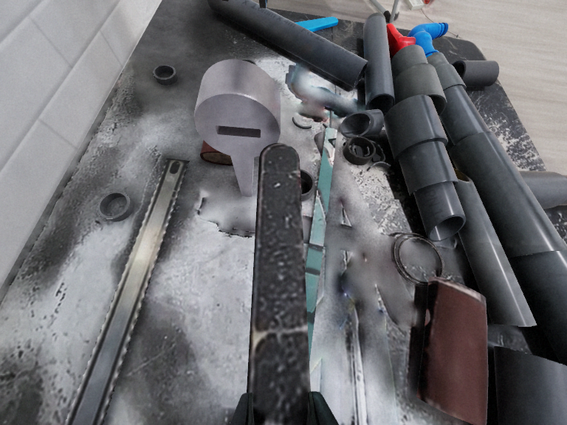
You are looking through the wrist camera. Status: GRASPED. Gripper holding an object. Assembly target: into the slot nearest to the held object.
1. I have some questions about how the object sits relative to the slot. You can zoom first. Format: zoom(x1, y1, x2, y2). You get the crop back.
zoom(170, 70, 350, 250)
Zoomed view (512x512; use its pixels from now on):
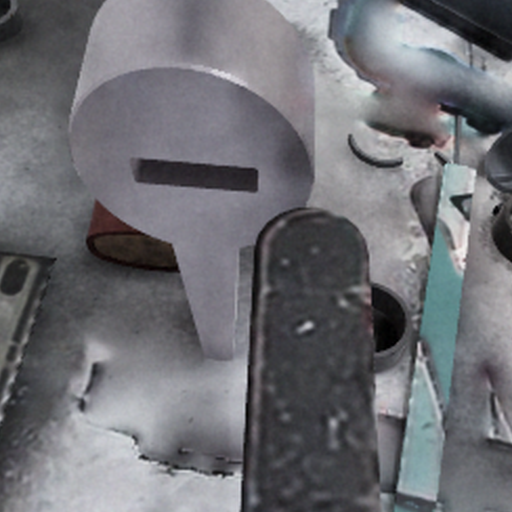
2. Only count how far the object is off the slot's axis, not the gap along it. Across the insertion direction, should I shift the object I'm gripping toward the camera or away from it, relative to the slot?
I should shift it toward the camera.
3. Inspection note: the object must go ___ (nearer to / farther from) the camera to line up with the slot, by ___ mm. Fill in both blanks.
Nearer to, 1.7 mm
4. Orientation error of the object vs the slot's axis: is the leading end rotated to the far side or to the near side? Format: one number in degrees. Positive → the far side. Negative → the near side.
+2
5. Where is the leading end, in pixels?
(311, 212)
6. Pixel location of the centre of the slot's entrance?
(195, 175)
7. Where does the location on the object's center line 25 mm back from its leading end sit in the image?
(311, 331)
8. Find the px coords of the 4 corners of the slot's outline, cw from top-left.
(128, 157), (258, 168), (258, 192), (135, 182)
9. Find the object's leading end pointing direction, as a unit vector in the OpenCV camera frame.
[-0.01, -0.92, 0.40]
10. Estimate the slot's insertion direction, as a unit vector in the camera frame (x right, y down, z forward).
[0.00, -0.93, 0.38]
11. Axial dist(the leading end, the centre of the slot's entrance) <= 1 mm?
No
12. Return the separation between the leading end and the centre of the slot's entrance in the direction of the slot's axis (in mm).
3.9
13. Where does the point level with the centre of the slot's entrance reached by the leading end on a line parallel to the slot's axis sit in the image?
(311, 195)
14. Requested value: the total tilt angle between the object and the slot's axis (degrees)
2
